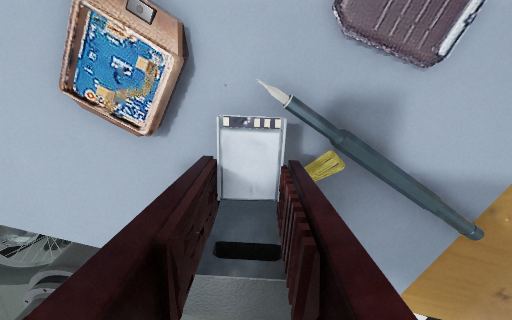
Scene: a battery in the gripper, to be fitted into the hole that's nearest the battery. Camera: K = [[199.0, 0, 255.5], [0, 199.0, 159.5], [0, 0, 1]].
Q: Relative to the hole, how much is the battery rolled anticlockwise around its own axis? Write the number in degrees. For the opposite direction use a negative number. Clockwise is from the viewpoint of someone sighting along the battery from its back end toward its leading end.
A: 3
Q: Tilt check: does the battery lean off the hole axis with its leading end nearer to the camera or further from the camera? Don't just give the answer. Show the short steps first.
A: If it were straight, the battery would be seen about 54° from end-on
It's seen about 63° from end-on
Its back end leans 63 - 54 = 9° further from the camera, so its leading end points nearer to the camera
Answer: Nearer
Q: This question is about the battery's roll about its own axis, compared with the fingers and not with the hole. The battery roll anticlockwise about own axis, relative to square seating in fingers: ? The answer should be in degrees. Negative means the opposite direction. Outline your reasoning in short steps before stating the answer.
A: Across its leading end, its midline runs from (217, 199) to (279, 201)
Square in the fingers, that would run from (218, 198) to (279, 201)
So it's rolled about 2° anticlockwise
Answer: 2
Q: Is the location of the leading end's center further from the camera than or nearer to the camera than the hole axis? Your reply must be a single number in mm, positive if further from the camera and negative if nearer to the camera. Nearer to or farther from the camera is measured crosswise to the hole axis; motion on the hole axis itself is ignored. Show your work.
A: Leading end at (249, 200), hole at (247, 250)
Gap along the axis ≈ 21.0 mm
Pushed straight in, it lands at (247, 241)
Its miss has a component of 9.5 px further from the camera
Scale that way ≈ 1.97 px/mm
Offset = 9.5 / 1.97 = 4.8 mm
Answer: 4.8
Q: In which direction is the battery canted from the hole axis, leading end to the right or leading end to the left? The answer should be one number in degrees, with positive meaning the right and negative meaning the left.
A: 0
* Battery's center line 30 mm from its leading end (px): (251, 119)
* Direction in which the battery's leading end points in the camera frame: [-0.04, 0.96, 0.28]
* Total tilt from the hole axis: 9 degrees
